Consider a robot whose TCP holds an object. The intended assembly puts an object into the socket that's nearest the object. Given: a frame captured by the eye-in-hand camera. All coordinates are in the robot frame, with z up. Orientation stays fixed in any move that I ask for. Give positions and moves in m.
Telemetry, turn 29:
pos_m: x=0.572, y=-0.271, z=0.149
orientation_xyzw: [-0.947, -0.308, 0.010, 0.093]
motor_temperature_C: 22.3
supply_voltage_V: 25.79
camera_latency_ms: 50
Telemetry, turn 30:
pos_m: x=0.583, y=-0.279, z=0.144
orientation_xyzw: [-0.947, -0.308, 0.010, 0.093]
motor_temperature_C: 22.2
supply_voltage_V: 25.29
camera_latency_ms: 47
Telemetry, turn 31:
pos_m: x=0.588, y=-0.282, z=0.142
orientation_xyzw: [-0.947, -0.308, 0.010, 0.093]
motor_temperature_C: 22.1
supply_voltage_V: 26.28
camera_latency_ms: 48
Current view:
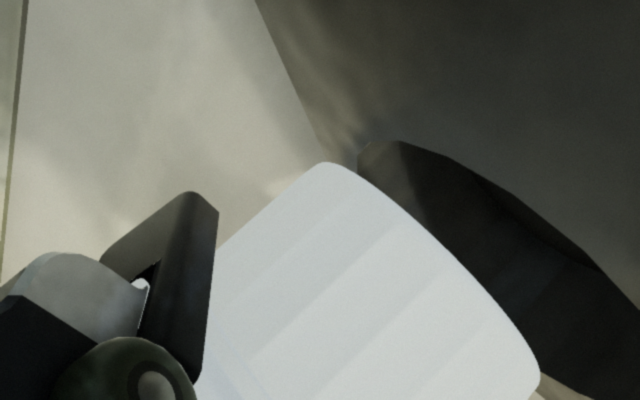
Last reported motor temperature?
22.1 C
